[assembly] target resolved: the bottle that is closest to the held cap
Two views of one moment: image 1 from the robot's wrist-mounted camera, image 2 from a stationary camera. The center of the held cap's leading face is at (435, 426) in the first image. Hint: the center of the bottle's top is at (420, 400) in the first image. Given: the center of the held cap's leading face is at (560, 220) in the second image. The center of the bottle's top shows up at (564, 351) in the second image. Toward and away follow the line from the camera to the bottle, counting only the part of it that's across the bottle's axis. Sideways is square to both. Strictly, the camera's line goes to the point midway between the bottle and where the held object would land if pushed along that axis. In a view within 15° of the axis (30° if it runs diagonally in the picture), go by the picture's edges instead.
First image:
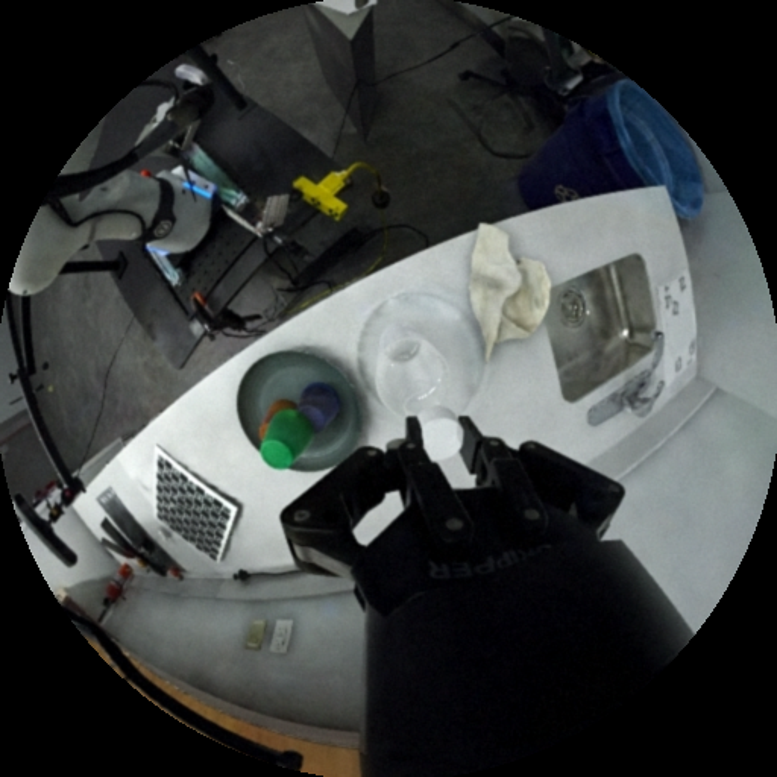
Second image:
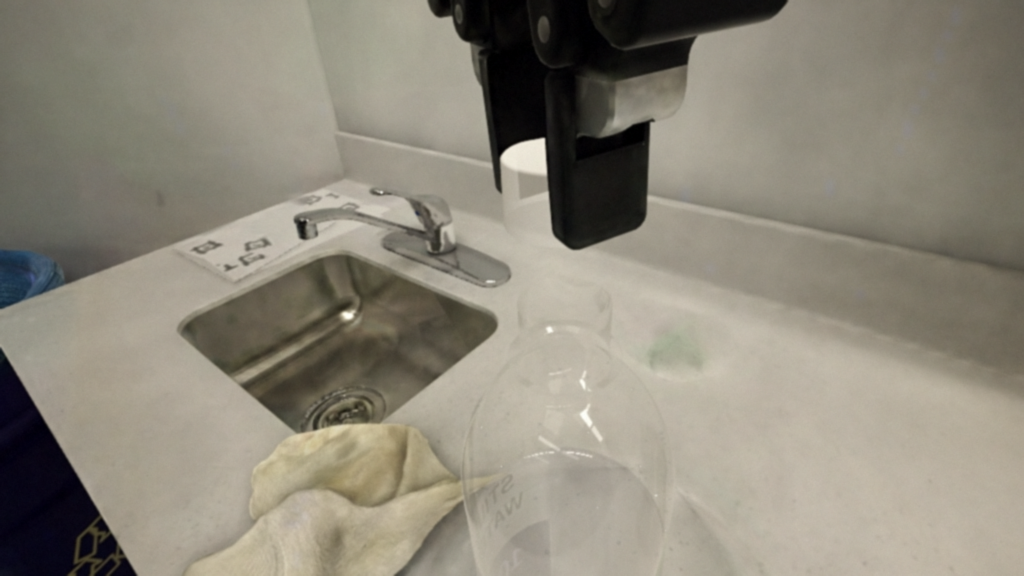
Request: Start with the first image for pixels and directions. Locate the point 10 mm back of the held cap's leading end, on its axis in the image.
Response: (438, 434)
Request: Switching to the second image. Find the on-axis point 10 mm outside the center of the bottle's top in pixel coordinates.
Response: (564, 324)
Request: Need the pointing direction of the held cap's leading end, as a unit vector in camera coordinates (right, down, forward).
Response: [0.05, 0.85, 0.53]
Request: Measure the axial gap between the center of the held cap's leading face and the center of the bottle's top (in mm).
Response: 38.4
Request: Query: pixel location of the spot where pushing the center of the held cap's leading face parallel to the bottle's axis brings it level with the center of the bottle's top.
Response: (562, 338)
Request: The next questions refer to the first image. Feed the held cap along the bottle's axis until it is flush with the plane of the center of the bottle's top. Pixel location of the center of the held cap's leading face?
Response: (427, 403)
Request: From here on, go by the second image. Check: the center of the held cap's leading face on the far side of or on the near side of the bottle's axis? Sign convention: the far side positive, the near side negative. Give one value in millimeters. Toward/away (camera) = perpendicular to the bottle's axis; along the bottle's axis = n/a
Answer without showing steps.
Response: 6.4
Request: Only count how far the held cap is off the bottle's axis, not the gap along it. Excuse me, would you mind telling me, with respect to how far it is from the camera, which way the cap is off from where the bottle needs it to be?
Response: Too far from the camera
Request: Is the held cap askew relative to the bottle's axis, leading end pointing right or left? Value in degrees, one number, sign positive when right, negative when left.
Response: -1
